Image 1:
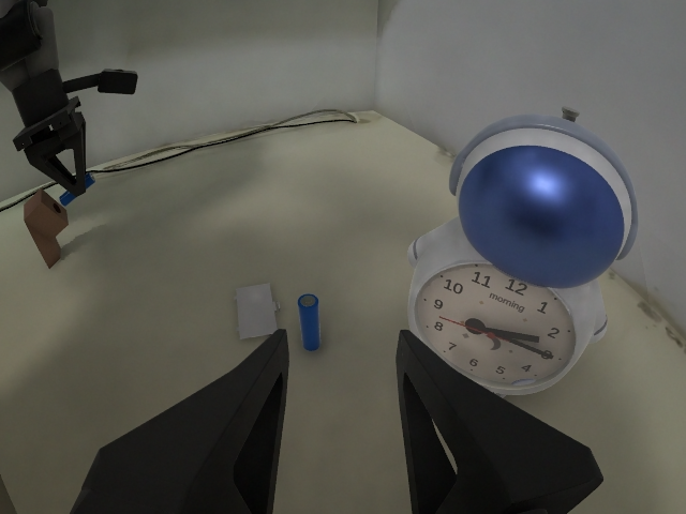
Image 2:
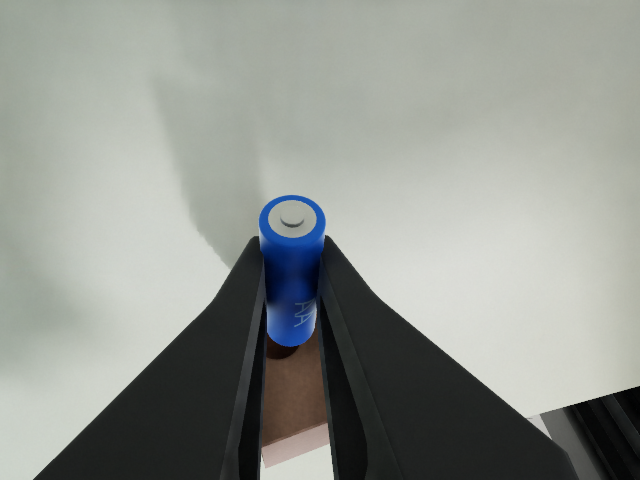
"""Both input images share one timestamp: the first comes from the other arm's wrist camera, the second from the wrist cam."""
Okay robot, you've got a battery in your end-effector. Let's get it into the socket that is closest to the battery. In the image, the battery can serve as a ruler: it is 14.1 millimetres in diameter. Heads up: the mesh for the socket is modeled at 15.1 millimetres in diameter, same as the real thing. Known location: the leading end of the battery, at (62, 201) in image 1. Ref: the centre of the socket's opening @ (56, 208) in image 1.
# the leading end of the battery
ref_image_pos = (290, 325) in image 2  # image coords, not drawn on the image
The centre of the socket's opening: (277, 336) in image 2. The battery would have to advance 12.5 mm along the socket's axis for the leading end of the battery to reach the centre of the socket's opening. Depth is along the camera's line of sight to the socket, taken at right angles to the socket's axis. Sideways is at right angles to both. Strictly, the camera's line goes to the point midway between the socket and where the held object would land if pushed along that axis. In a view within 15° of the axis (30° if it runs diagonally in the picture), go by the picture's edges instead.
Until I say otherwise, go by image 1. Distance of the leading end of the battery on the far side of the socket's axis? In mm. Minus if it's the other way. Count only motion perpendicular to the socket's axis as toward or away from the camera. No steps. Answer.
-4.3
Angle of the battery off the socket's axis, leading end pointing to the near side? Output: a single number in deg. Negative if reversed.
0
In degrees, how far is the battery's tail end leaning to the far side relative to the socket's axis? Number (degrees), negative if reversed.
0
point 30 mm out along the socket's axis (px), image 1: (73, 192)
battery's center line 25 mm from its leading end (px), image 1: (77, 189)
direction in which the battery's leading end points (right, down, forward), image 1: [-0.80, 0.55, -0.22]
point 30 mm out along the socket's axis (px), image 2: (275, 290)
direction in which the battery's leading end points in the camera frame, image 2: [-0.06, 0.59, 0.80]
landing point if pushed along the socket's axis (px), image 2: (290, 342)
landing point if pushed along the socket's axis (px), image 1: (55, 208)
